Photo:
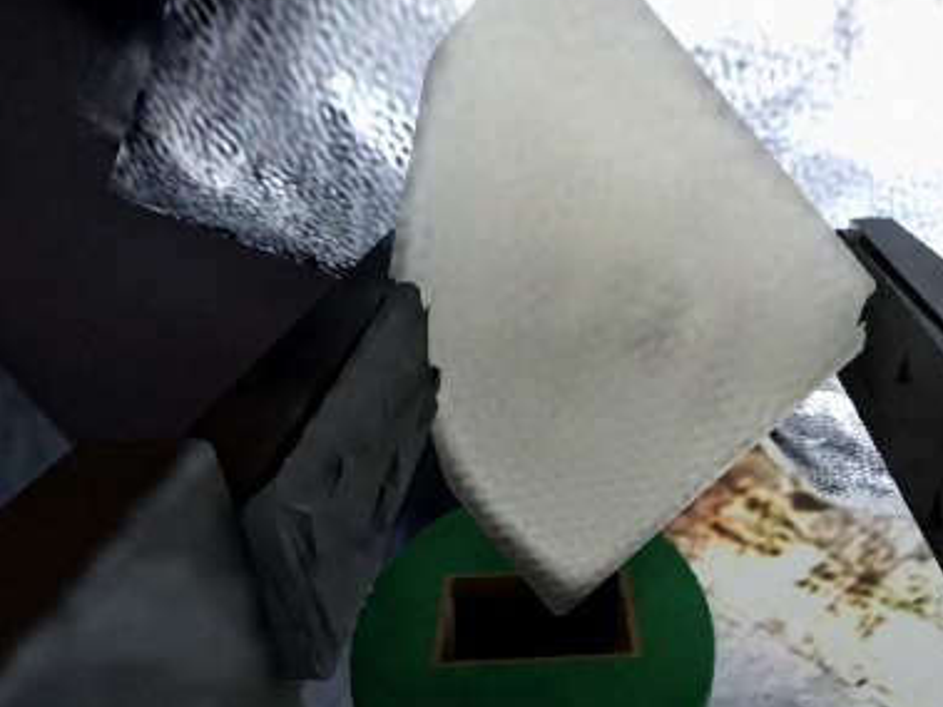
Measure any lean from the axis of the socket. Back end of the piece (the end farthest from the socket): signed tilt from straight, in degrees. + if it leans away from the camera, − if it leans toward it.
-3°
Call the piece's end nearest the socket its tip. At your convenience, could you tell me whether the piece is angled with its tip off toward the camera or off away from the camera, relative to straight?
Away
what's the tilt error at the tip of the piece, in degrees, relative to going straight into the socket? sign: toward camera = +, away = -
-3°
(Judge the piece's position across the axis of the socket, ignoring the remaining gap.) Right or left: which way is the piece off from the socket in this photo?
It's off to the right.
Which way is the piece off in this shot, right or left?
It's off to the right.
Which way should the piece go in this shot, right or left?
It should go left.
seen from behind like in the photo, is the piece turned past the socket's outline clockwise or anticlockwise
clockwise
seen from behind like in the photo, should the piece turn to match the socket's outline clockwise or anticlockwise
anticlockwise
